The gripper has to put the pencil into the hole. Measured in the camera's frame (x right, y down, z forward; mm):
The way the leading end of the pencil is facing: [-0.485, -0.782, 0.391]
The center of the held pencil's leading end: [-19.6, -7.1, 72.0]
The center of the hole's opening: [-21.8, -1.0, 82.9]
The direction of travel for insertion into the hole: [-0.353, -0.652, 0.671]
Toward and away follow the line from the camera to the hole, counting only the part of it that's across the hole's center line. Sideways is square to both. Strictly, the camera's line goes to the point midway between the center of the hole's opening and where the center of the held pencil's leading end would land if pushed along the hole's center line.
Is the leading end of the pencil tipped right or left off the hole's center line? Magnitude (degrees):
9 degrees left
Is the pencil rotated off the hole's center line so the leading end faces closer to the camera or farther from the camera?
Closer
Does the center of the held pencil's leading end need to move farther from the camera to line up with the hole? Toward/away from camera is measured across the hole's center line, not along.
Yes
